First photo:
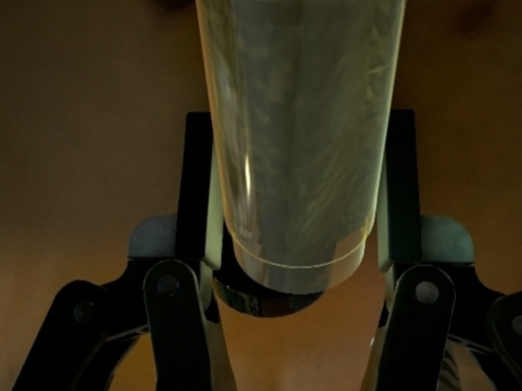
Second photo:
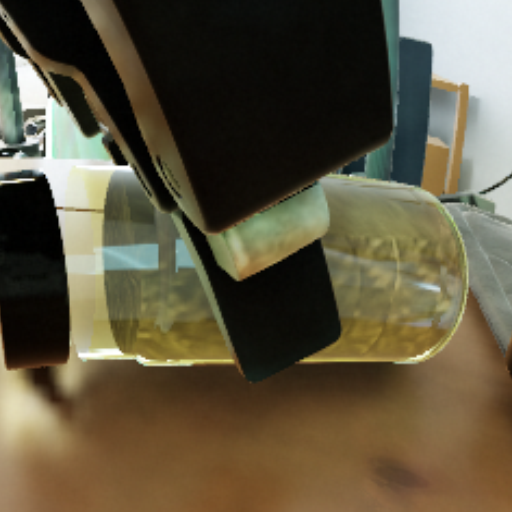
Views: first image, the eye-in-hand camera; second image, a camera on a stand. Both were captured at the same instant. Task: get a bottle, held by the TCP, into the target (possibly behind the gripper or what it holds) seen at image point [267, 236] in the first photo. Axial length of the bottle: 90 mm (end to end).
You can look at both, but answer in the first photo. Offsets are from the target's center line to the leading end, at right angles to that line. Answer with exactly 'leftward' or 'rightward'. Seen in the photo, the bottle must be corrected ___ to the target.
leftward

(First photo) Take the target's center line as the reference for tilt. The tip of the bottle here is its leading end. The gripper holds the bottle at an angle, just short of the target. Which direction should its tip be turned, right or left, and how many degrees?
Right, 2 degrees

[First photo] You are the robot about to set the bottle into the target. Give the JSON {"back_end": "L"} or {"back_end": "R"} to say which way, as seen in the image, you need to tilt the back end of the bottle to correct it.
{"back_end": "L"}

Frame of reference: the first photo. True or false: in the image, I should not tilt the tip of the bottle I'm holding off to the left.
True

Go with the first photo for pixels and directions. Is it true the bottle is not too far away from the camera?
Yes

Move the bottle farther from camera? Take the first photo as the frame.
Yes

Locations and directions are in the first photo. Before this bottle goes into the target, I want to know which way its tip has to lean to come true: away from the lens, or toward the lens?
Away from the lens
